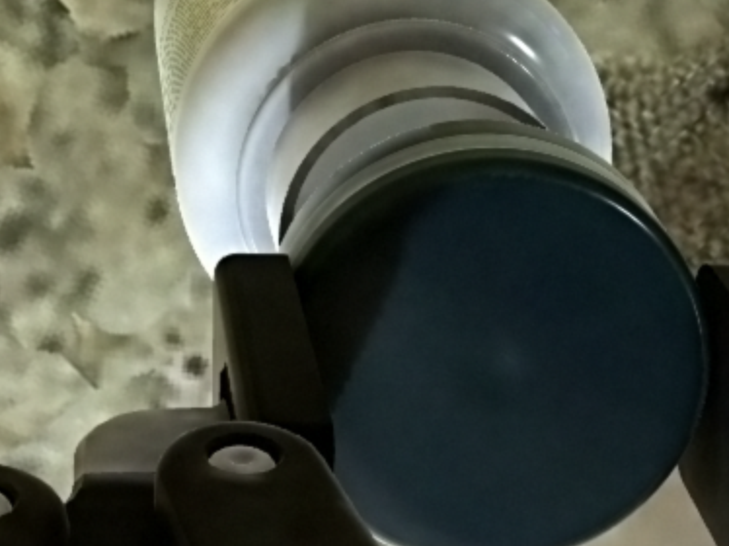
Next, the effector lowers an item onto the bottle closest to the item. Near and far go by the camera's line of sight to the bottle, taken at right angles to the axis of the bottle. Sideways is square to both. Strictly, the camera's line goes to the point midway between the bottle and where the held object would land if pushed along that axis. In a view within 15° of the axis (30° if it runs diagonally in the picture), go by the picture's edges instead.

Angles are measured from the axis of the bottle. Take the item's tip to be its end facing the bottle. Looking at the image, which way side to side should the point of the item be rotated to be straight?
Left
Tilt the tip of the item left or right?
Left
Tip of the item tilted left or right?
Right
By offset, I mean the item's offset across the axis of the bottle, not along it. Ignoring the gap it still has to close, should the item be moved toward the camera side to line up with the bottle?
Yes
